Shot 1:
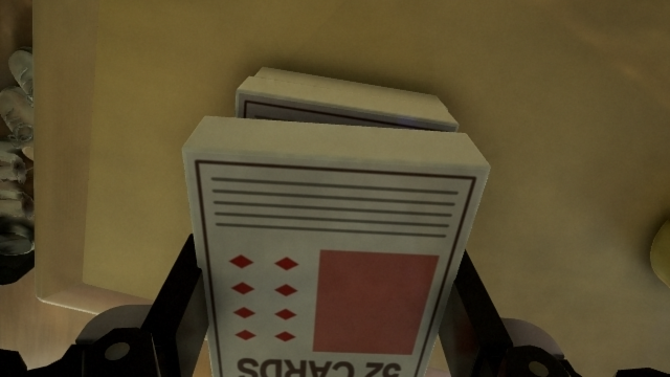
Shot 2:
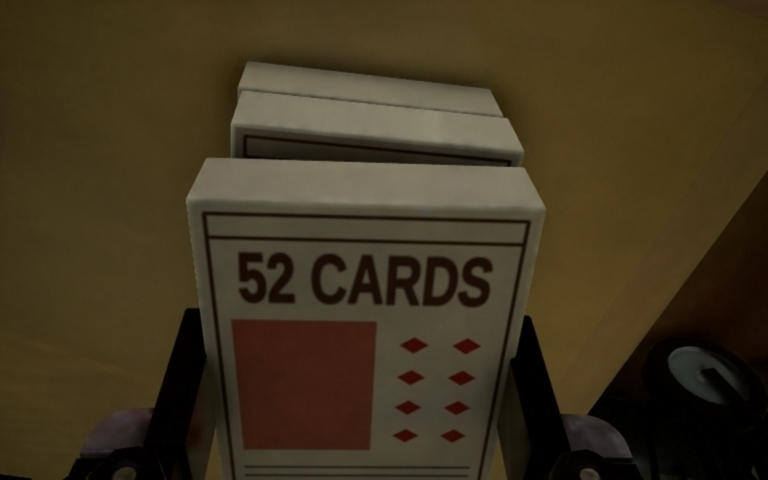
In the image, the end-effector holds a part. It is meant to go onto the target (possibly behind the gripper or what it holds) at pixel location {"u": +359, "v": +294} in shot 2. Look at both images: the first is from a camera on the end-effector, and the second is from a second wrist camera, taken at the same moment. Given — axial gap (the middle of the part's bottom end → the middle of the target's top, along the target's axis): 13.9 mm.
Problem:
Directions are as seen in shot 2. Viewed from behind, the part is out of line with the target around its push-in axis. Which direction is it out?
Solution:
Counterclockwise
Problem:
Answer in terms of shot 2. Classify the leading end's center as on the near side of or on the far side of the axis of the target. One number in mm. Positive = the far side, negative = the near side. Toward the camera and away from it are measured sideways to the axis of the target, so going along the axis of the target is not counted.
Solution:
0.3
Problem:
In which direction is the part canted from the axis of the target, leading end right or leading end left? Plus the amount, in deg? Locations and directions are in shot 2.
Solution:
right, 1°
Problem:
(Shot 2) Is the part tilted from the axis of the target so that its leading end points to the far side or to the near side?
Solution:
far side
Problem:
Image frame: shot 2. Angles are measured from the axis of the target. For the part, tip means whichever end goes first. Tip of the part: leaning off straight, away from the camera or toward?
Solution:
Away
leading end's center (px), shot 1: [325, 261]
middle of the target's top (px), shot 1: [326, 236]
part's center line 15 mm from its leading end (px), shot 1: [325, 299]
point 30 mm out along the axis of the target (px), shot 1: [324, 299]
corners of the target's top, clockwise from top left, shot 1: [234, 87], [462, 123], [392, 342], [224, 323]
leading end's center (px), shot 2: [361, 332]
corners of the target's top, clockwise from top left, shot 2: [228, 120], [528, 149], [449, 415], [230, 405]
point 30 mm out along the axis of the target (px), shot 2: [362, 383]
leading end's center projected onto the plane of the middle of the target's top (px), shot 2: [359, 295]
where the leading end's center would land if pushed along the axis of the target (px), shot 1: [326, 236]
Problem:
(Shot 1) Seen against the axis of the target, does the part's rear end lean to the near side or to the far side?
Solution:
far side
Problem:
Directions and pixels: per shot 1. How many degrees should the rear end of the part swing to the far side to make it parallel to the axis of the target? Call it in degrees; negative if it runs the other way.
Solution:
-4
